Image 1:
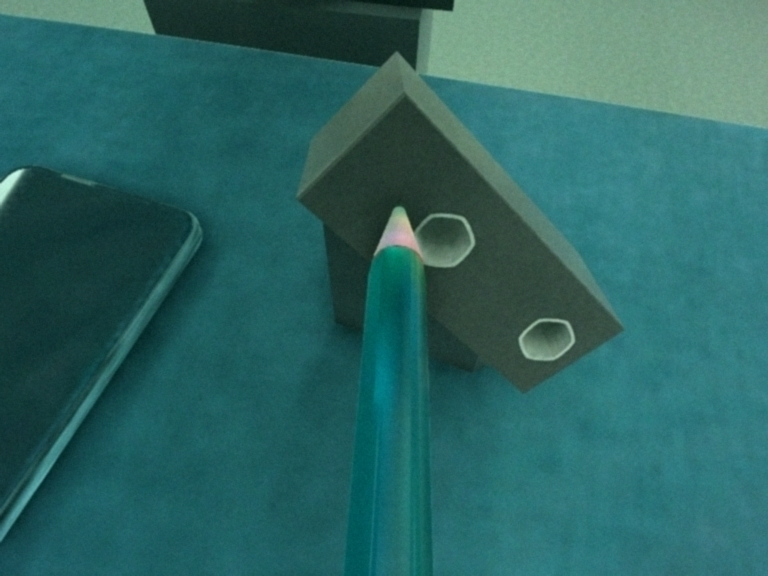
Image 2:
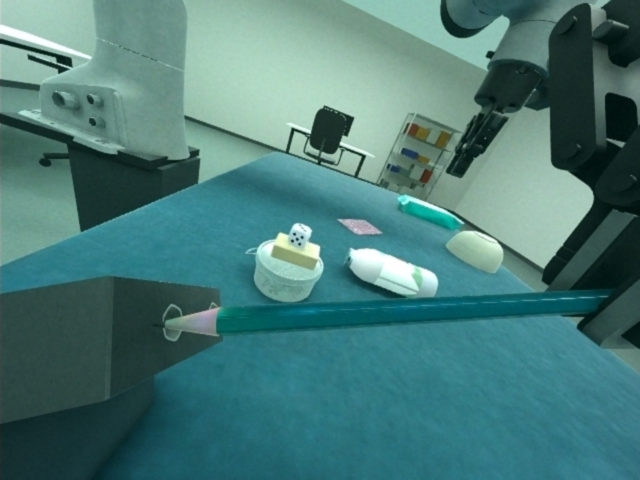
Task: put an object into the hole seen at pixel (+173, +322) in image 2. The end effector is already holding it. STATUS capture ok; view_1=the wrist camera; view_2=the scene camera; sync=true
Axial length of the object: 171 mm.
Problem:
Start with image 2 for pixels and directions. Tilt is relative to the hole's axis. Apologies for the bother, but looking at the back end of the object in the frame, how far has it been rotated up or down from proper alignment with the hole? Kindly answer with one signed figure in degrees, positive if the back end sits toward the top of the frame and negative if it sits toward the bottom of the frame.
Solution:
-8°
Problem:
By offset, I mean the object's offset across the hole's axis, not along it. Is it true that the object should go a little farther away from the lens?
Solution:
Yes
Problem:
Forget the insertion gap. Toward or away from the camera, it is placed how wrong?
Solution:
Too much toward the camera
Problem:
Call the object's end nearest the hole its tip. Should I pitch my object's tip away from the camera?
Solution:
Yes.
